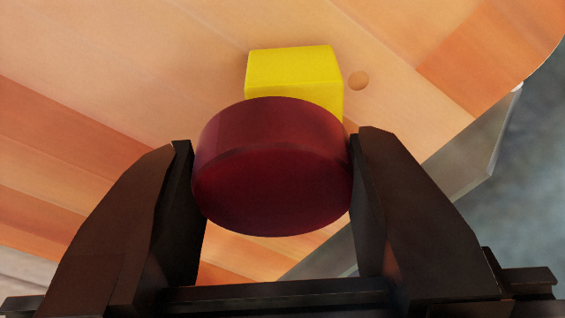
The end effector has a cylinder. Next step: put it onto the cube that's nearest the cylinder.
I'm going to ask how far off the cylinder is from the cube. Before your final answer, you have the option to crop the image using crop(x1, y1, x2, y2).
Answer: crop(160, 0, 430, 270)
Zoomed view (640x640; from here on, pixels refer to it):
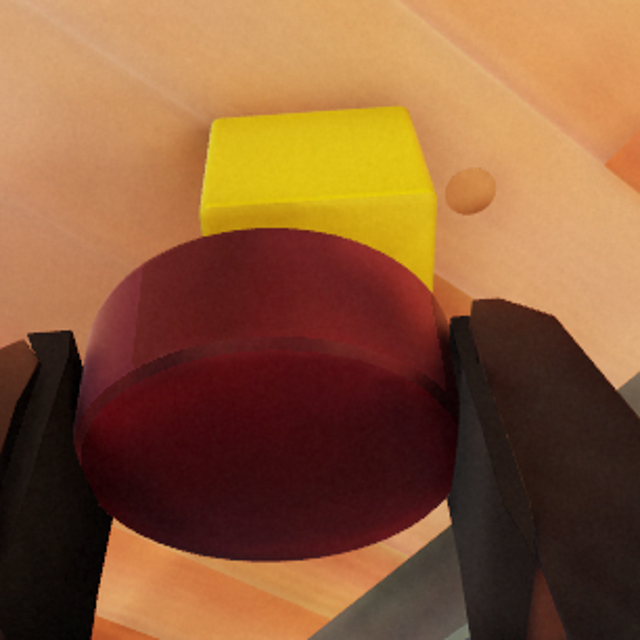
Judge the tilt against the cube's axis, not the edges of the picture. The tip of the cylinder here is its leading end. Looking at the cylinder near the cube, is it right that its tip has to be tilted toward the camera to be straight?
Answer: No
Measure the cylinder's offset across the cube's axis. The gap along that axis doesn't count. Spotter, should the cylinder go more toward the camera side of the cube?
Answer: No
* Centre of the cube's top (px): (322, 299)
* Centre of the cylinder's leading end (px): (271, 357)
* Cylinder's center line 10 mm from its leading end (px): (272, 425)
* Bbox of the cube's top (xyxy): [199, 193, 438, 388]
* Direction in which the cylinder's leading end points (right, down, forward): [-0.03, -0.77, 0.63]
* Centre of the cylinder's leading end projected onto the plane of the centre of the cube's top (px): (271, 288)
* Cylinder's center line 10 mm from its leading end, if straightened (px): (271, 412)
